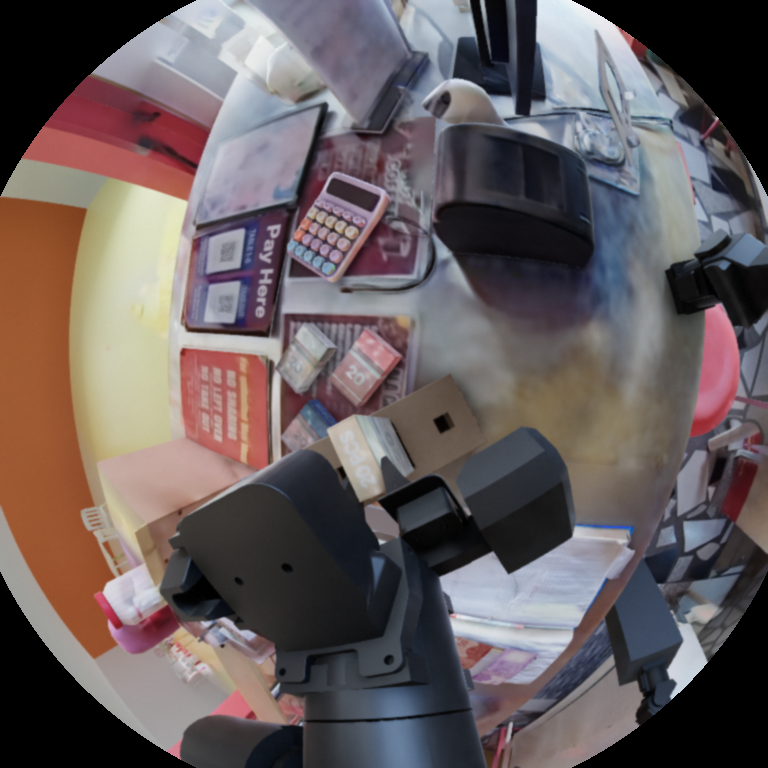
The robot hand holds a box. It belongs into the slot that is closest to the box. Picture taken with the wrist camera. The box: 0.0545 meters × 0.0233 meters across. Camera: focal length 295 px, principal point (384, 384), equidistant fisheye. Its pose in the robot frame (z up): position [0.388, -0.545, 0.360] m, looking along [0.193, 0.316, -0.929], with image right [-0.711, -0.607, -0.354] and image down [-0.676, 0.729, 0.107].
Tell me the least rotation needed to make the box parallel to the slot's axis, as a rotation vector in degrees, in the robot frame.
[12, -6, -3]
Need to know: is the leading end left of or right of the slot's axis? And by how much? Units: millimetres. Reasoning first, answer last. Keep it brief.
Leading end at (390, 449), slot at (393, 449)
Gap along the axis ≈ 24.9 mm
Pushed straight in, it lands at (391, 449)
Its miss has a component of 2.5 px left
Scale that way ≈ 0.99 px/mm
Offset = 2.5 / 0.99 = 2.5 mm
=> 2.5 mm left
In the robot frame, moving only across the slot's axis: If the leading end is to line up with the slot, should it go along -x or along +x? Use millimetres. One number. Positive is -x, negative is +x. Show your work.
Move right ≈ 2.5 mm, along [-0.71, -0.63, -0.31]
Move down in the image ≈ 0.0 mm, along [-0.70, 0.64, 0.30]
x: 2.5 × -0.71 + 0.0 × -0.7 = -1.8 mm
=> 1.8
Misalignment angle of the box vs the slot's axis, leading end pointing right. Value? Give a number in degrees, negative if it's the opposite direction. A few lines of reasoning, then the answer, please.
Leading end at (390, 449)
50 mm back along its center line: (373, 454)
If it were straight, that would be at (388, 450)
The difference has a component of 15.2 px left
At about 1.32 px/mm, that's 15.2 / 1.32 = 11.5 mm
Its tail end leans asin(11.5 / 50) = 13° that way, so its leading end points right
=> 13
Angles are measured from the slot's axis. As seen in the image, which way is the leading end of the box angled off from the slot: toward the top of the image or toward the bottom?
top
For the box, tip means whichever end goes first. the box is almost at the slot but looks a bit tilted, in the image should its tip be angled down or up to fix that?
its tip should be angled down.
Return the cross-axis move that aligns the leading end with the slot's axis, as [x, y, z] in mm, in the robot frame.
[-1.8, -1.6, -0.8]
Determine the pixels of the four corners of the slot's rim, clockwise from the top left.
(370, 430), (391, 419), (416, 468), (395, 479)
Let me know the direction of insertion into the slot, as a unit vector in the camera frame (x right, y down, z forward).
[0.05, 0.21, 0.98]
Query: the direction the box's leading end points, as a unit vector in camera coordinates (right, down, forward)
[0.28, 0.14, 0.95]
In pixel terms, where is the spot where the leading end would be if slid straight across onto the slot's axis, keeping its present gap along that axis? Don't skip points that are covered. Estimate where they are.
(393, 449)
